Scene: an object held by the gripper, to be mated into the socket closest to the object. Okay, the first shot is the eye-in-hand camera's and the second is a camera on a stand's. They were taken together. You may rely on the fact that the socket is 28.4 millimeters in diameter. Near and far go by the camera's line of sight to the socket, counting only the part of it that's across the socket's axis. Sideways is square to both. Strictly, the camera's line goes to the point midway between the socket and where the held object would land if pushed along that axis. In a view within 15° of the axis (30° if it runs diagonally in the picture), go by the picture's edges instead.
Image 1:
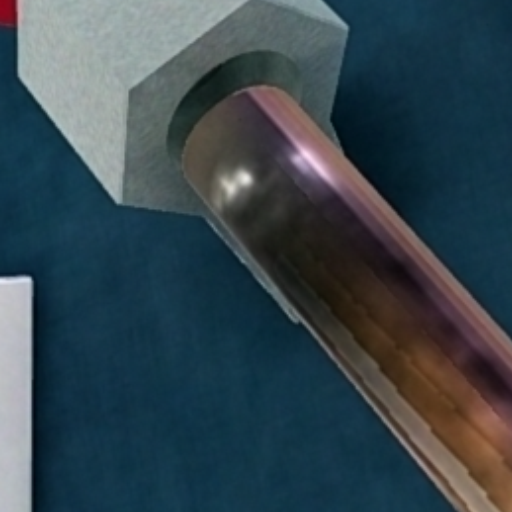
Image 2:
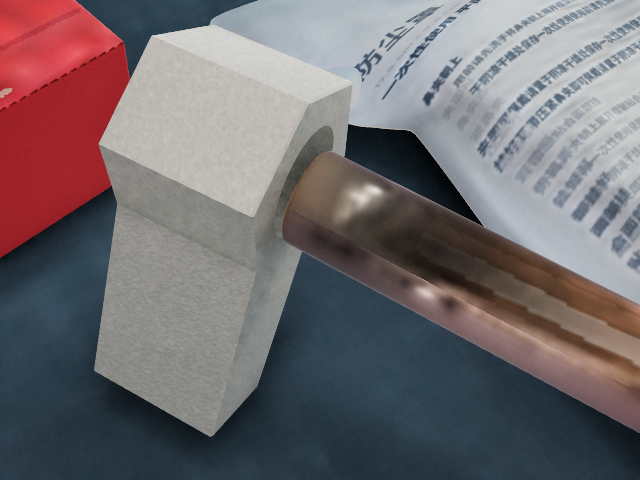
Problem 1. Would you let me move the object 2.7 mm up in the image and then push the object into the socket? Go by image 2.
Not yet. Tilt the object's back end 3° up in the image, pivoting on its leading end. Then make that move, and guide it straight in.
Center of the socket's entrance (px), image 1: [236, 116]
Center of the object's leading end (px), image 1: [235, 134]
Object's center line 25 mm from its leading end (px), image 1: [314, 226]
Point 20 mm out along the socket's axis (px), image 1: [297, 186]
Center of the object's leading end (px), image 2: [304, 194]
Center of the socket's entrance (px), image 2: [305, 182]
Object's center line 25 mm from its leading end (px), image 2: [399, 243]
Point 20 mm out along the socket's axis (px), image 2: [381, 217]
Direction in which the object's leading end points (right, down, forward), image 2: [-0.86, -0.46, 0.21]
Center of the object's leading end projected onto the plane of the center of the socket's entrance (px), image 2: [299, 192]
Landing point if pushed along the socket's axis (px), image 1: [230, 129]
